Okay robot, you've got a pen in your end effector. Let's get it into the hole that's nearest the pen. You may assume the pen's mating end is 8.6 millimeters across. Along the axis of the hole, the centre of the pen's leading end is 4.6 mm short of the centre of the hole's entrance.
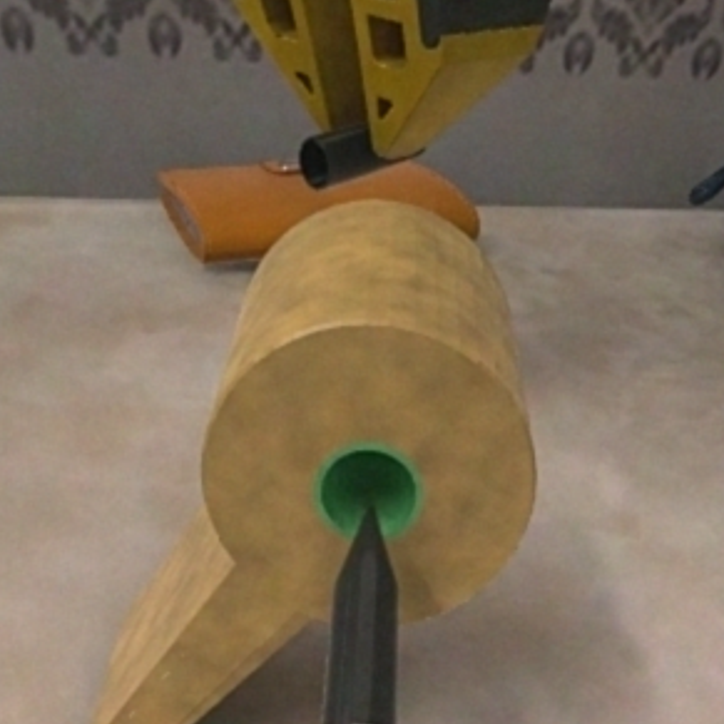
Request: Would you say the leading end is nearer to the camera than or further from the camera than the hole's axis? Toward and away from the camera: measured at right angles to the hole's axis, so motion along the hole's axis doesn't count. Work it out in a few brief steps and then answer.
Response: Leading end at [370, 502], hole at [368, 494]
Gap along the axis ≈ 4.6 mm
Pushed straight in, it lands at [371, 484]
Its miss has a component of 10.2 px nearer to the camera
Scale that way ≈ 6.64 px/mm
Offset = 10.2 / 6.64 = 1.5 mm
So: Nearer
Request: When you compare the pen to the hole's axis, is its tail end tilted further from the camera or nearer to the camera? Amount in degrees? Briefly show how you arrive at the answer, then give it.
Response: If it were straight, the pen would be seen about 31° from end-on
It's seen about 42° from end-on
Its tail end leans 42 - 31 = 11° further from the camera, so its leading end points nearer to the camera
So: Further, 11°
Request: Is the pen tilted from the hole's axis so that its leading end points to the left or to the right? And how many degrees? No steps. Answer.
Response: 0°
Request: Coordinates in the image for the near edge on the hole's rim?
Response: [370, 449]
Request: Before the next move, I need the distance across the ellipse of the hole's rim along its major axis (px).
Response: 96 px
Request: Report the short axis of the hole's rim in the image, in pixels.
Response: 87 px
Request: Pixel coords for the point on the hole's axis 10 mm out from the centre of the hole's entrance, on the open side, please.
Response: [366, 535]
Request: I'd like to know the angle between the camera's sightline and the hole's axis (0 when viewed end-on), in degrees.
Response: 30°
